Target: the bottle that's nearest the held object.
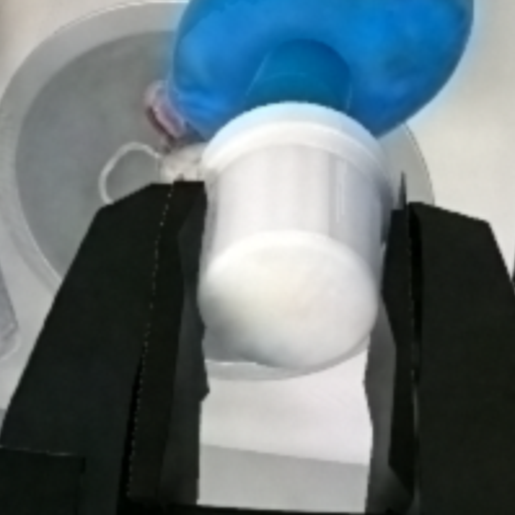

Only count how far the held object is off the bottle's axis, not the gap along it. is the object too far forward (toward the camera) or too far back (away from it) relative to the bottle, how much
too far forward, 1.5 mm
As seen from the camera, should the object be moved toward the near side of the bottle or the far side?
far
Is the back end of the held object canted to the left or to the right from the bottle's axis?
right
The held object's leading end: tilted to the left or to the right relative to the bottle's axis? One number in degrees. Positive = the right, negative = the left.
-8
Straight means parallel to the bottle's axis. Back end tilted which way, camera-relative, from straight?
Toward the camera.
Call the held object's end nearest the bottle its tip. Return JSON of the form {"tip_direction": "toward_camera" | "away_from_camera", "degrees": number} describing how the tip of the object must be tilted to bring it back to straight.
{"tip_direction": "toward_camera", "degrees": 2}
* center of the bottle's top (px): (292, 118)
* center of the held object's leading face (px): (294, 187)
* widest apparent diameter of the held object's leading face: 195 px
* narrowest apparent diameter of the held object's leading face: 162 px
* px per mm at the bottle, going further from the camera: 5.7
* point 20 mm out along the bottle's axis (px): (266, 192)
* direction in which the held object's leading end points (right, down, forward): [0.11, -0.55, 0.83]
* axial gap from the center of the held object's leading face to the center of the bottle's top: 19.1 mm
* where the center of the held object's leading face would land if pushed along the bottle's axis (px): (316, 116)
